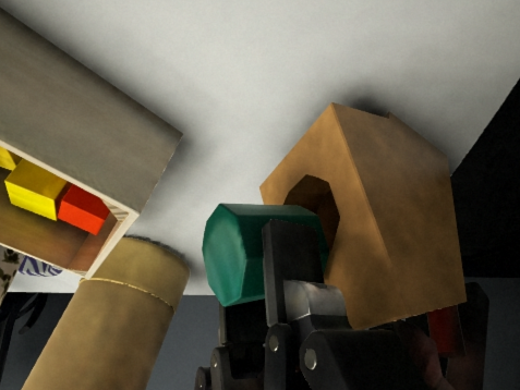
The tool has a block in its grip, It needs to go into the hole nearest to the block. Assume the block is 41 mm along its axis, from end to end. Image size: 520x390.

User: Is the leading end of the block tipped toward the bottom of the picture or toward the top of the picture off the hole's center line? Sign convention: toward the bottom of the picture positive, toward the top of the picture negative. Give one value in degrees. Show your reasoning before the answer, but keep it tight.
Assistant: Leading end at [300, 249]
30 mm back along its center line: [243, 253]
If it were straight, that would be at [243, 252]
The difference has a component of 1.0 px toward the bottom of the picture
At about 2.39 px/mm, that's 1.0 / 2.39 = 0.4 mm
Its back end leans asin(0.4 / 30) = 1° that way, so its leading end points toward the top of the picture
Final answer: -1
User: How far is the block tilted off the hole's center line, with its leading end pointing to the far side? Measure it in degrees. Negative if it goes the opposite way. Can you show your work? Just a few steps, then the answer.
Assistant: If it were straight, the block would be seen about 52° from end-on
It's seen about 52° from end-on
Its back end leans 52 - 52 = 0°
Final answer: 0
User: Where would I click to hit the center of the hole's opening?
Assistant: [306, 220]
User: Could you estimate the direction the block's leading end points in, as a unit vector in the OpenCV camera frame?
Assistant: [0.82, -0.06, 0.57]
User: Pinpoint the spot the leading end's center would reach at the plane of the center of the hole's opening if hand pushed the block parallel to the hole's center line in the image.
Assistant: [305, 249]
